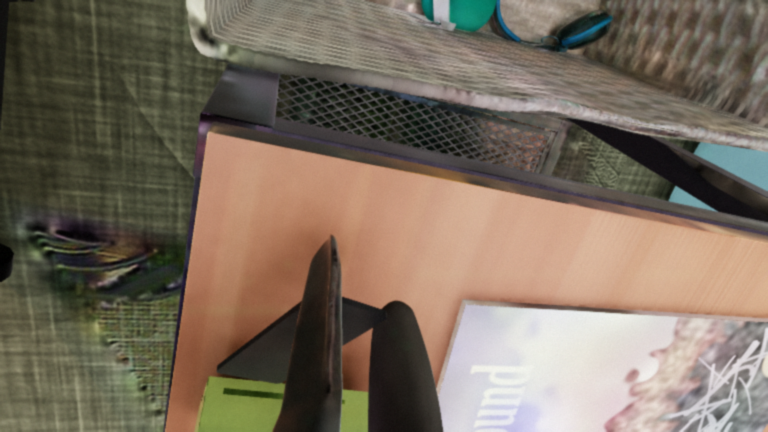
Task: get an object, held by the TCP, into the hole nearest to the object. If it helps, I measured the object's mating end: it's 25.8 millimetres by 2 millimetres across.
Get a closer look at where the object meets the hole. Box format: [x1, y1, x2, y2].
[90, 112, 410, 432]
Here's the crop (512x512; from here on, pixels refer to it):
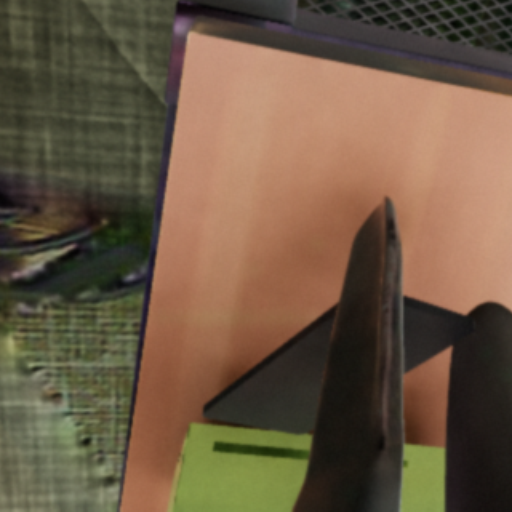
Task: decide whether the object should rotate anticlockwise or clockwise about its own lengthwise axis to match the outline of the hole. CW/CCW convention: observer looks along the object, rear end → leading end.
Clockwise
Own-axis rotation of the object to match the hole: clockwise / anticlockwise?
Clockwise
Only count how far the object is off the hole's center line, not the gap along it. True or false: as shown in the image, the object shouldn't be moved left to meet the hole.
True
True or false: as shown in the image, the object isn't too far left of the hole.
False
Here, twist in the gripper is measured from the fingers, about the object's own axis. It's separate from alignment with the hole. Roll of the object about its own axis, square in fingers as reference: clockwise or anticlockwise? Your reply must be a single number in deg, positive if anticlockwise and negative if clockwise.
1
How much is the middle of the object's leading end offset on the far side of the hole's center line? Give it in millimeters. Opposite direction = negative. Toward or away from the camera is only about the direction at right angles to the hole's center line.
-9.0
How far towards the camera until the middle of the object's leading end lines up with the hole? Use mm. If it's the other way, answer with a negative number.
-9.0
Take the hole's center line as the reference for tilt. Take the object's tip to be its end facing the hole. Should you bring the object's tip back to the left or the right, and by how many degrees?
The right, 17°
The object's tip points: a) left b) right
a
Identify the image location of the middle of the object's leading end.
(253, 422)
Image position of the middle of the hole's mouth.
(263, 451)
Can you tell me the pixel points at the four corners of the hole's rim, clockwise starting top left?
(214, 441), (311, 450), (311, 460), (212, 451)
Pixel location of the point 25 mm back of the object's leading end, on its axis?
(307, 385)
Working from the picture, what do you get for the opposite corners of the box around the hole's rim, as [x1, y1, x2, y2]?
[212, 441, 311, 460]
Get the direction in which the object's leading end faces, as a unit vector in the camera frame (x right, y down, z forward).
[-0.63, 0.51, 0.59]
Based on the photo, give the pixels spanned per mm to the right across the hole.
3.7
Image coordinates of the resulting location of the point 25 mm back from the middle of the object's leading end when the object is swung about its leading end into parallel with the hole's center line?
(273, 376)
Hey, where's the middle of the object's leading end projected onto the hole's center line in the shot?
(290, 397)
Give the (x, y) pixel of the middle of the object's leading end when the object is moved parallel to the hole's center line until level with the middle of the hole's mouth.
(230, 474)
